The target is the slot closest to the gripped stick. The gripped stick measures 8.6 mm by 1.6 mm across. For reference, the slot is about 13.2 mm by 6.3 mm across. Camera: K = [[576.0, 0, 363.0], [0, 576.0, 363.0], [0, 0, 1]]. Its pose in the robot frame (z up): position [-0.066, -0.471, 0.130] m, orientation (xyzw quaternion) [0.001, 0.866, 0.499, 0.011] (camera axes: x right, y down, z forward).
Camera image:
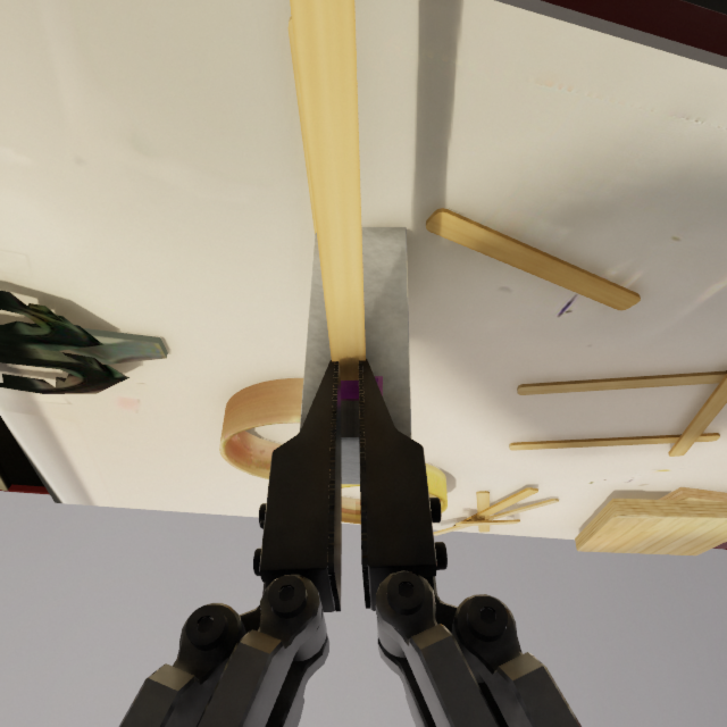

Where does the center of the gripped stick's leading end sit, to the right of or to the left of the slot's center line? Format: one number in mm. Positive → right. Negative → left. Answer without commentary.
-1

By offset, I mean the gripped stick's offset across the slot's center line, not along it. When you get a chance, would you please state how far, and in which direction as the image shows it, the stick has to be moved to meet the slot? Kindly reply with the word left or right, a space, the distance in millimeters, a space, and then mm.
right 1 mm

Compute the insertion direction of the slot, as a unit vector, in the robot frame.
[0.00, 1.00, 0.00]

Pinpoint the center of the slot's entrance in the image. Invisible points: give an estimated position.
(353, 388)

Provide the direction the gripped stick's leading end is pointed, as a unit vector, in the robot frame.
[-0.01, 1.00, 0.08]

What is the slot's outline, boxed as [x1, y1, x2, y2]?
[328, 377, 378, 398]

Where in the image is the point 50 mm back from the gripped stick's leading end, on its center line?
(339, 237)

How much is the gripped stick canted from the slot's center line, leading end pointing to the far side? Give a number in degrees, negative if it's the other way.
-4

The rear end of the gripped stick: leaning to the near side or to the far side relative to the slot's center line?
Far side

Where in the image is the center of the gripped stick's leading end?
(350, 377)

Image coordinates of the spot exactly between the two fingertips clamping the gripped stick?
(349, 356)

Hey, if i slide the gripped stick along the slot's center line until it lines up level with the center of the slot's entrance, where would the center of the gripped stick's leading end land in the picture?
(350, 383)

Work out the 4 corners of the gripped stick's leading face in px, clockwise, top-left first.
(335, 375), (365, 374), (365, 380), (335, 380)

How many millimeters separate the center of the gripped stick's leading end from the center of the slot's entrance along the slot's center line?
3 mm

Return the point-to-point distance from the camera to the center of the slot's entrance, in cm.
15.5 cm

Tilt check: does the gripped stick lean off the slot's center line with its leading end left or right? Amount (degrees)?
0 deg

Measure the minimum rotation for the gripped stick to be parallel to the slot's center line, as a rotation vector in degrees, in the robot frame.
[-4, 0, 0]

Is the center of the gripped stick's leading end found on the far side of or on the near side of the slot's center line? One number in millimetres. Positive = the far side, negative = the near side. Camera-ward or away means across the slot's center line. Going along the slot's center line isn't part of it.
2

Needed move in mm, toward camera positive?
2 mm

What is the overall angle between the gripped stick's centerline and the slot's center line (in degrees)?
4 deg
